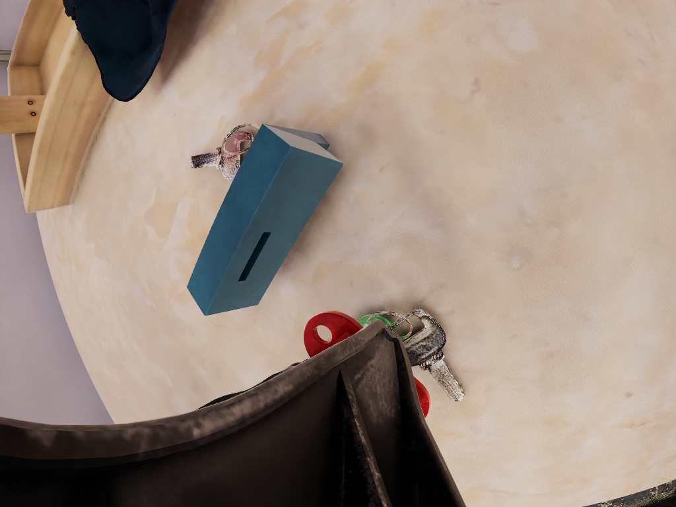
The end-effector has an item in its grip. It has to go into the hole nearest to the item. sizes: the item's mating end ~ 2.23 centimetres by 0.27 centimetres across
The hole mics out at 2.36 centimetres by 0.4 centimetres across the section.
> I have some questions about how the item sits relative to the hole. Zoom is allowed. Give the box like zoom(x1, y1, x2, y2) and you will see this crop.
zoom(160, 180, 380, 400)
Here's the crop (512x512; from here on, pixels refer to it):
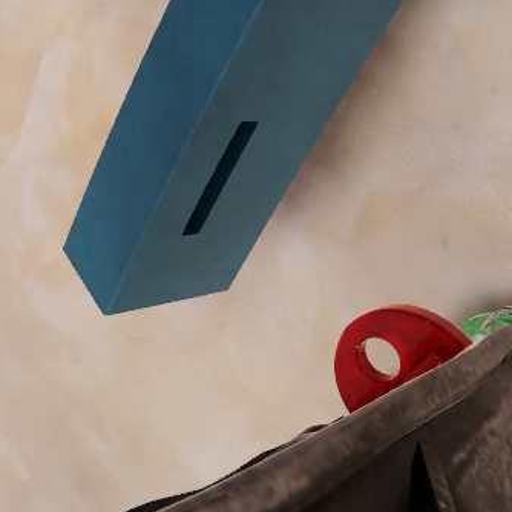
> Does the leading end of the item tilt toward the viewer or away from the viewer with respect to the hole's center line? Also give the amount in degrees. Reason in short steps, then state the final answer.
Leading end at (350, 323)
10 mm back along its center line: (401, 375)
If it were straight, that would be at (397, 376)
The difference has a component of 3.2 px away from the viewer
At about 1.63 px/mm, that's 3.2 / 1.63 = 2.0 mm
Its tail end leans asin(2.0 / 10) = 12° that way, so its leading end points toward the viewer
=> Toward, 12 deg
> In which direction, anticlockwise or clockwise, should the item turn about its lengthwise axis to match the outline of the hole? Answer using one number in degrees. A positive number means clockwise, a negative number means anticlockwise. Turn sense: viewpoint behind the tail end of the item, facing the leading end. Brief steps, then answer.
Across its leading end, its midline runs from (330, 345) to (370, 300)
Matched to the hole, that would run from (330, 346) to (370, 299)
So it's rolled about 2° anticlockwise
=> 2
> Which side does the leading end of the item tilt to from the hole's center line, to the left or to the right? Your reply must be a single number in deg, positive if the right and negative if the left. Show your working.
Leading end at (350, 323)
10 mm back along its center line: (401, 375)
If it were straight, that would be at (397, 376)
The difference has a component of 4.0 px to the right
At about 7.4 px/mm, that's 4.0 / 7.4 = 0.5 mm
Its tail end leans asin(0.5 / 10) = 3° that way, so its leading end points to the left
=> -3
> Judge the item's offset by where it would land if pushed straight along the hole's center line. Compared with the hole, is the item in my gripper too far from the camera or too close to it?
It's too close to the camera.
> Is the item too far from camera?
No
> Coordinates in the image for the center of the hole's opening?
(218, 180)
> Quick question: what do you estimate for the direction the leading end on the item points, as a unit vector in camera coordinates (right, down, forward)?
[-0.71, -0.68, 0.19]
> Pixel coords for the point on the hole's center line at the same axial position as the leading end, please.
(347, 333)
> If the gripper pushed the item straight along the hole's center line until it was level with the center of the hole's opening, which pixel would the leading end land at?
(218, 169)
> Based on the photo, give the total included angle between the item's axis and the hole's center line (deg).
12 deg
